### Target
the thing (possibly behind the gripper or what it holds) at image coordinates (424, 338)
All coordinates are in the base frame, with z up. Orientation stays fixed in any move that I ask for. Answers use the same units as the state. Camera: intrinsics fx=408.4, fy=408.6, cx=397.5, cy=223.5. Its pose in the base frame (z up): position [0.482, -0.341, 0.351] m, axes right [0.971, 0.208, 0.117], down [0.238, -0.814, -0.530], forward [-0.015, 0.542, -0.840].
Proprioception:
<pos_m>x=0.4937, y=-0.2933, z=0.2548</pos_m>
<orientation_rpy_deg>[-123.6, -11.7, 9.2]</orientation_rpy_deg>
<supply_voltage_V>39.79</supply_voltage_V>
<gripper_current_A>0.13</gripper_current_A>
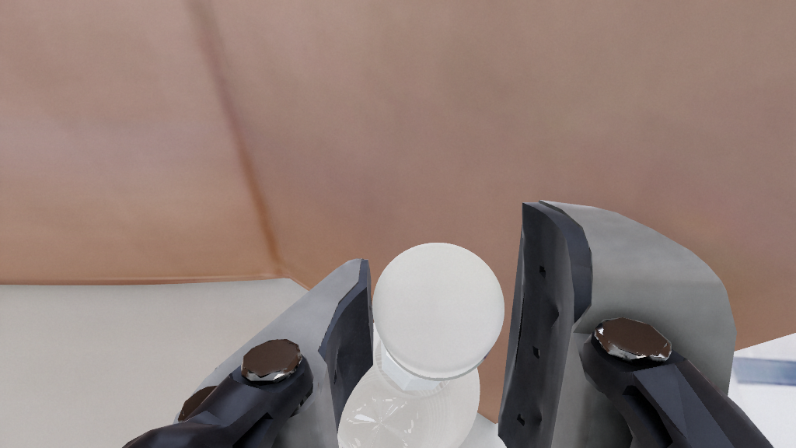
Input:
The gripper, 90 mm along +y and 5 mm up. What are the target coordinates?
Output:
x=0.4937, y=-0.2033, z=0.2598
